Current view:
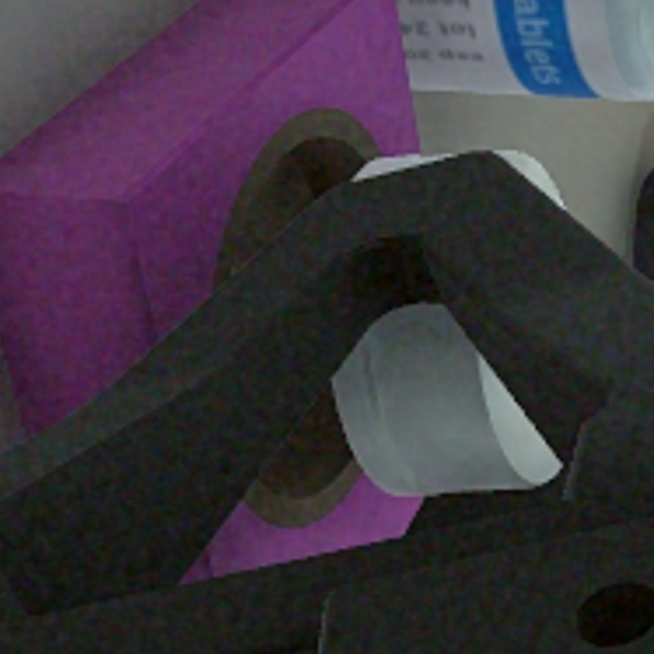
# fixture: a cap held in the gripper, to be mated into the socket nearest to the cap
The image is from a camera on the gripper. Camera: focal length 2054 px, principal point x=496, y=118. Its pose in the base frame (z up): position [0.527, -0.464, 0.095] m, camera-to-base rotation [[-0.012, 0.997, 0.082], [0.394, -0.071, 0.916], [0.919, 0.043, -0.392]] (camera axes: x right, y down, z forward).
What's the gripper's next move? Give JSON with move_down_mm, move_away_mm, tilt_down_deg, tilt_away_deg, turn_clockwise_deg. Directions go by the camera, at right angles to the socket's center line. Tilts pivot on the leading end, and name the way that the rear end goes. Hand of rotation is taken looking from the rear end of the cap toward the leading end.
{"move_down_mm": -0.1, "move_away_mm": 2.1, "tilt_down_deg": 8, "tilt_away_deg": -2, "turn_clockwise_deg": 0}
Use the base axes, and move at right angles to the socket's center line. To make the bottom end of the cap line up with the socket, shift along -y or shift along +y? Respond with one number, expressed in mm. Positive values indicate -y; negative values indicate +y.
-2.1
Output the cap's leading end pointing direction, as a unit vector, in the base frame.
[0.13, -0.06, -0.99]
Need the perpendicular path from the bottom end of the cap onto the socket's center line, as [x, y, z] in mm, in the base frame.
[0.3, 2.1, 0.0]
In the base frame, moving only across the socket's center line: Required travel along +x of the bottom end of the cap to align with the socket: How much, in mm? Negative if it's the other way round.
0.3
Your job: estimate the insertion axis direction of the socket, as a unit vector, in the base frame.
[0.00, 0.00, -1.00]
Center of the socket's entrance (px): x=316, y=316
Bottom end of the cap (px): x=397, y=325
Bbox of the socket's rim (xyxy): [223, 135, 395, 498]
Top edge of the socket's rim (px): x=334, y=137
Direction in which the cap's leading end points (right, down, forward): [-0.94, 0.09, 0.34]
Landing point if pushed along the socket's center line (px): x=304, y=316
